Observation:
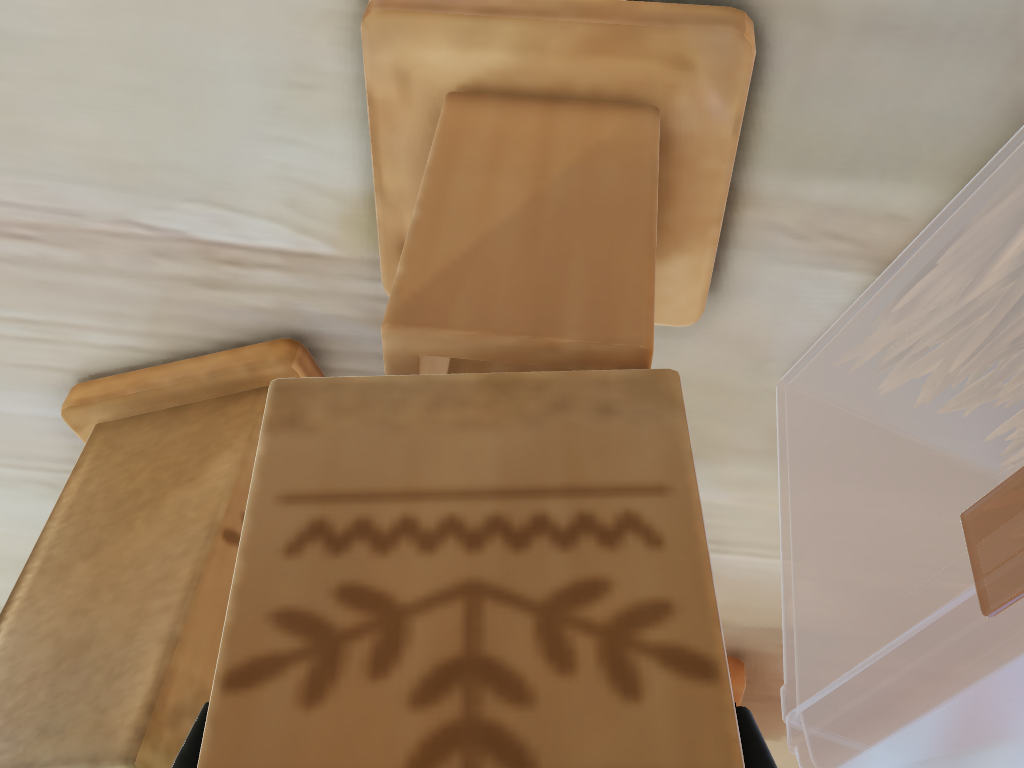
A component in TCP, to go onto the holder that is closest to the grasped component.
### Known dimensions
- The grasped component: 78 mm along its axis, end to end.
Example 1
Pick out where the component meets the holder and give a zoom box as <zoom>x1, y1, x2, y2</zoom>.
<zoom>190, 148, 810, 768</zoom>
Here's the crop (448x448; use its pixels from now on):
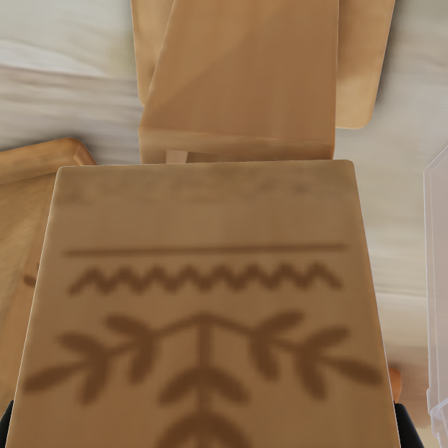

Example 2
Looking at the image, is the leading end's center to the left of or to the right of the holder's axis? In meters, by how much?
0.0021 m left

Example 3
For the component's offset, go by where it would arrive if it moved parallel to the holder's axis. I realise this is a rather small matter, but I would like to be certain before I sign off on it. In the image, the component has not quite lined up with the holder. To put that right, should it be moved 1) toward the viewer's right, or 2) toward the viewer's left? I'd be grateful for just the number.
1

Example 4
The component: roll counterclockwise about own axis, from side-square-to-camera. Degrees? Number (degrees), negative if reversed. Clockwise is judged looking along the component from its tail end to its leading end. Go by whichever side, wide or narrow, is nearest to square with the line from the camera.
3.0

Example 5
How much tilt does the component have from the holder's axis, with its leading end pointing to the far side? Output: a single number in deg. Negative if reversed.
0.0

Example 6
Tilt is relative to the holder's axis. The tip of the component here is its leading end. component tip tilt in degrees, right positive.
-6.9

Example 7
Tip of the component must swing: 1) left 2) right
2

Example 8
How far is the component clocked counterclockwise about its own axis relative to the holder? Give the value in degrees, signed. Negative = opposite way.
3.1
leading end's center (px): (212, 253)
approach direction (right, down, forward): [0.11, -0.71, 0.70]
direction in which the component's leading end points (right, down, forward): [-0.01, -0.72, 0.69]
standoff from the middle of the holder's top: 0.0114 m
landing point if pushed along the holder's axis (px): (220, 201)
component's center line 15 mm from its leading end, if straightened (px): (199, 332)
